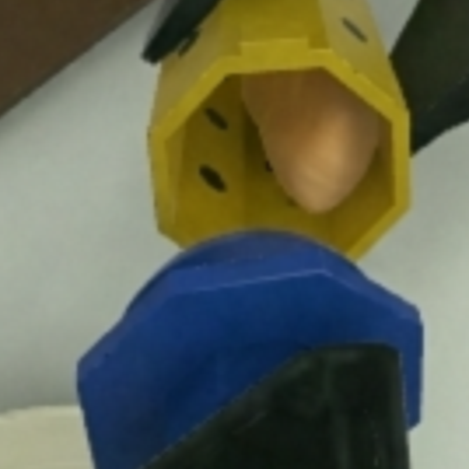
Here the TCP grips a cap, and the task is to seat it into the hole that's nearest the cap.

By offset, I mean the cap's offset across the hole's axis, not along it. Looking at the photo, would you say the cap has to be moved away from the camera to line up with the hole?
No
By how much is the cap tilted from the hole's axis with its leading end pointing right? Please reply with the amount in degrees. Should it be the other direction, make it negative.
-4
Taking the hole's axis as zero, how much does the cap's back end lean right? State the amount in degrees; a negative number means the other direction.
4
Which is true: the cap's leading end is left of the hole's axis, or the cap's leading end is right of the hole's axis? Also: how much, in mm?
Left, 6.4 mm
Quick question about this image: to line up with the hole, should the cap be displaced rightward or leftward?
It should be displaced rightward.
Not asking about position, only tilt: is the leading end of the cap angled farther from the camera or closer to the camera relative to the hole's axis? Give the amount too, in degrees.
Closer, 10°
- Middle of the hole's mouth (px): [282, 174]
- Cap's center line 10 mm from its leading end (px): [255, 373]
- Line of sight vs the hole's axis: 31°
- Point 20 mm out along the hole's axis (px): [287, 241]
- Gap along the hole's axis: 28.0 mm
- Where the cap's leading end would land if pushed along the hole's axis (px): [247, 210]
